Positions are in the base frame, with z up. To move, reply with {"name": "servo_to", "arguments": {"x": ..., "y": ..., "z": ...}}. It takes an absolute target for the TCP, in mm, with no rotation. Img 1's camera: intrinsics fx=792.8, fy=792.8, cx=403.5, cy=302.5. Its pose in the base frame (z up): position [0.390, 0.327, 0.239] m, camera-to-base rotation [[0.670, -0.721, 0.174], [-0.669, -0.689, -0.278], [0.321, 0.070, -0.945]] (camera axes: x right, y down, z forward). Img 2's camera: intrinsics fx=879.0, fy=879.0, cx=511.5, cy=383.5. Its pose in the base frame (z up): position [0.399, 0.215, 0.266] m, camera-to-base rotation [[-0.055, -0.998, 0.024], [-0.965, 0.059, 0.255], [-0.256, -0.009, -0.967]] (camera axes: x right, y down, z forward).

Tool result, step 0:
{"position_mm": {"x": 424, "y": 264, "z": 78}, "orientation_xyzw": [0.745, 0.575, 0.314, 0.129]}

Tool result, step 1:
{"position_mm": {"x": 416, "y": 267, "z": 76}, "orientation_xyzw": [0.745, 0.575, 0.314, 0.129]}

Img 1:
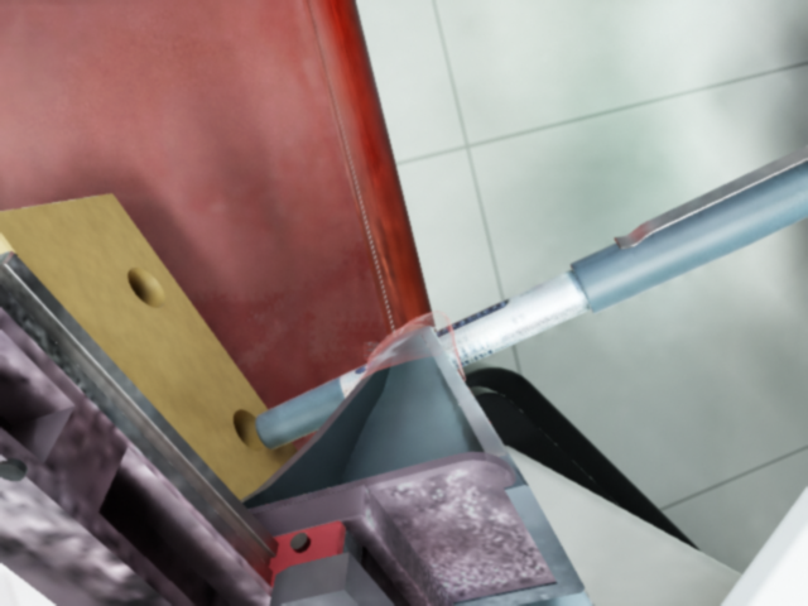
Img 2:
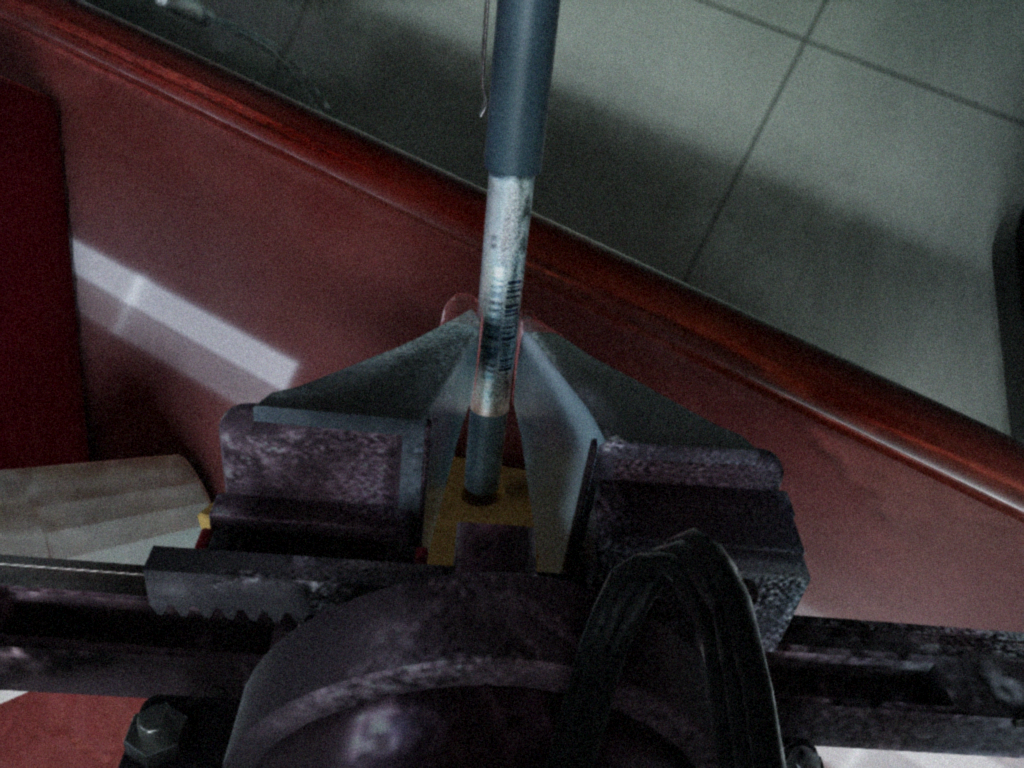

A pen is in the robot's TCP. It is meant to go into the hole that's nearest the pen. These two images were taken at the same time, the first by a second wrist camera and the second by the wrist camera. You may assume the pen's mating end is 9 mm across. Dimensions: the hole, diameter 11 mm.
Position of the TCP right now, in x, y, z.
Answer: {"x": 416, "y": 267, "z": 76}
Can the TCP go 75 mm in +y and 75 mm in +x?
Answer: {"name": "servo_to", "arguments": {"x": 491, "y": 342, "z": 76}}
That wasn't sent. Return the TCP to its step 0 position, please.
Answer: {"name": "servo_to", "arguments": {"x": 424, "y": 264, "z": 78}}
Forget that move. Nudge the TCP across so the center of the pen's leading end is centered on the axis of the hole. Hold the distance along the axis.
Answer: {"name": "servo_to", "arguments": {"x": 418, "y": 268, "z": 73}}
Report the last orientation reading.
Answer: [0.745, 0.575, 0.314, 0.129]
